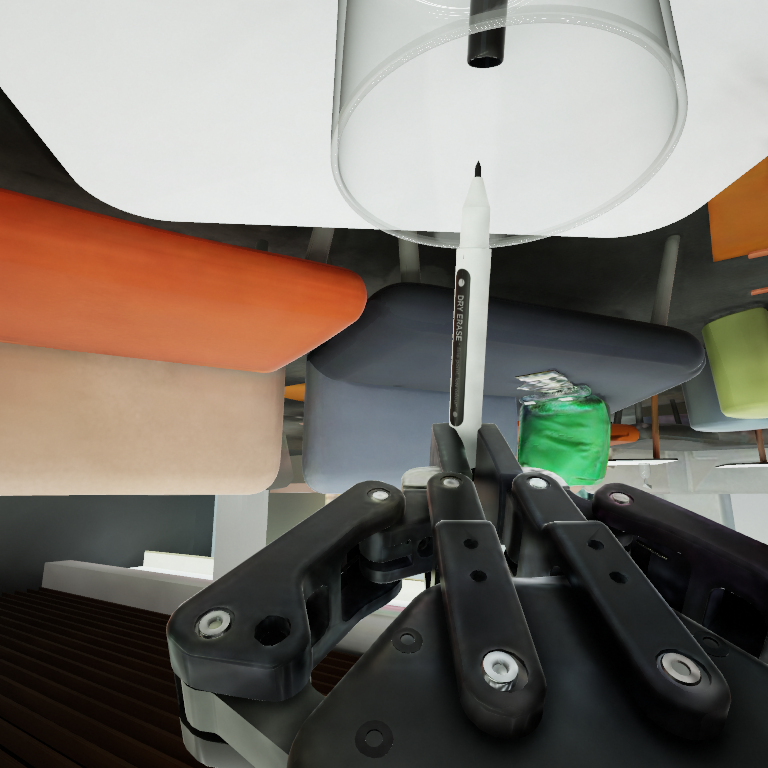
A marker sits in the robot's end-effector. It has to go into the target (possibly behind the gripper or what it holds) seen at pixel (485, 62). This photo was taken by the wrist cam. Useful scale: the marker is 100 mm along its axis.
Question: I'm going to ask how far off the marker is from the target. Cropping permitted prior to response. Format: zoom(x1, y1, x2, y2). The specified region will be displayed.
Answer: zoom(320, 0, 630, 310)
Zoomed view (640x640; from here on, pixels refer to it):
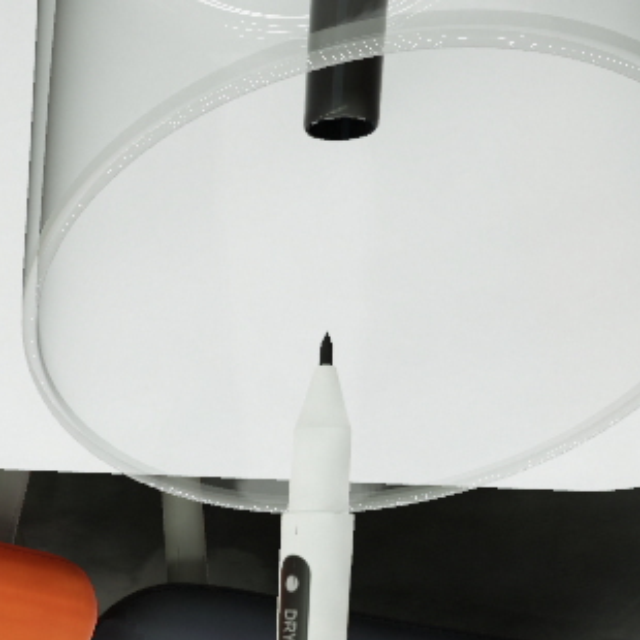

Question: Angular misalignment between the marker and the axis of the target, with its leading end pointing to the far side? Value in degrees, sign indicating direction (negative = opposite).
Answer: 5
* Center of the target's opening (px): [340, 128]
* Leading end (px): [327, 329]
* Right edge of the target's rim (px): [373, 127]
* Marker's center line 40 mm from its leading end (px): [313, 611]
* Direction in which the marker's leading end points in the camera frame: [0.02, -0.98, -0.20]
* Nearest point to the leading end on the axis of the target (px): [329, 329]
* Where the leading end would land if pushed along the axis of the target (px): [338, 129]
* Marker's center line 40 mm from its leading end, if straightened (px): [311, 609]
